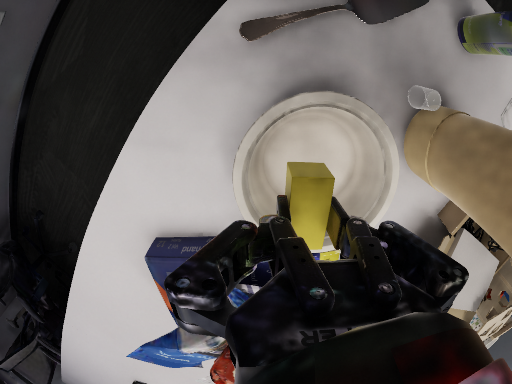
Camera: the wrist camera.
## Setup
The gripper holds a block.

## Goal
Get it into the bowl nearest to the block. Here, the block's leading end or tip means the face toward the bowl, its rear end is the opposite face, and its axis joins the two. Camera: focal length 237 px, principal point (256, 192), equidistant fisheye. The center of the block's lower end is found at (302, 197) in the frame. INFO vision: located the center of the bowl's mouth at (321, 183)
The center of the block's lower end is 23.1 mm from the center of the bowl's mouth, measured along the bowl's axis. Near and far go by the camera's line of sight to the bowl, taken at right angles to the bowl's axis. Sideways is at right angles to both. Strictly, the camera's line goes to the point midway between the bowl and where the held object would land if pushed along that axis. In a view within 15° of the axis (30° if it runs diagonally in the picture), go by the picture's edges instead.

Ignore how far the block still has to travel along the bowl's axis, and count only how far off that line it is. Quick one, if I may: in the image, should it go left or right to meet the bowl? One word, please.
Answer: right

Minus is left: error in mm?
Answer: -19.1 mm

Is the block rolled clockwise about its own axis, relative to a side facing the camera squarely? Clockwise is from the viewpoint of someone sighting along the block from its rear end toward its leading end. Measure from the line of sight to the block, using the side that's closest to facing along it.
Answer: yes

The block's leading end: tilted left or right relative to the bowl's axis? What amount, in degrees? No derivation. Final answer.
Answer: 1 degree left

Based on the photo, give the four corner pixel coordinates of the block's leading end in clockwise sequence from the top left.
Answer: (286, 161), (324, 162), (314, 227), (282, 227)

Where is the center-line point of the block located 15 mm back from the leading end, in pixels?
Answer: (305, 206)

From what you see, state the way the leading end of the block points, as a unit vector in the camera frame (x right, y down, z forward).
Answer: [0.02, -0.44, 0.90]

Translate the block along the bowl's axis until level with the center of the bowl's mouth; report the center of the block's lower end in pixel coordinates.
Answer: (298, 184)

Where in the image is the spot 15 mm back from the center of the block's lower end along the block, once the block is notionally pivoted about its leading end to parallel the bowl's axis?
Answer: (305, 206)
